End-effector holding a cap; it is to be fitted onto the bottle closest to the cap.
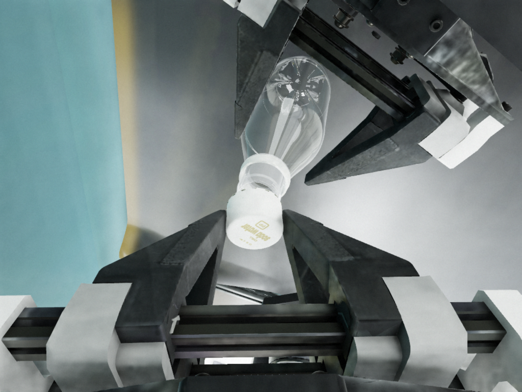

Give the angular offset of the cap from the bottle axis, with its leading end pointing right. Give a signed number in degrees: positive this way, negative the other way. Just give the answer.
-15
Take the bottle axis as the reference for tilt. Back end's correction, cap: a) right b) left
b
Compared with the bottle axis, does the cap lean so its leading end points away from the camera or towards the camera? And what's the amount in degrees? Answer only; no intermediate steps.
2 deg towards
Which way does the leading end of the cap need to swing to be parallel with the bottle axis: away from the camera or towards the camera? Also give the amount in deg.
2 deg away
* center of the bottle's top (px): (257,198)
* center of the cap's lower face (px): (254,207)
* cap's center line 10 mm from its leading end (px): (254,221)
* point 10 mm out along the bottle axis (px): (252,209)
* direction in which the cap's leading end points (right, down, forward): [-0.03, -0.70, 0.71]
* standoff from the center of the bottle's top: 6.3 mm
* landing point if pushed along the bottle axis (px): (256,200)
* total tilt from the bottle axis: 15 deg
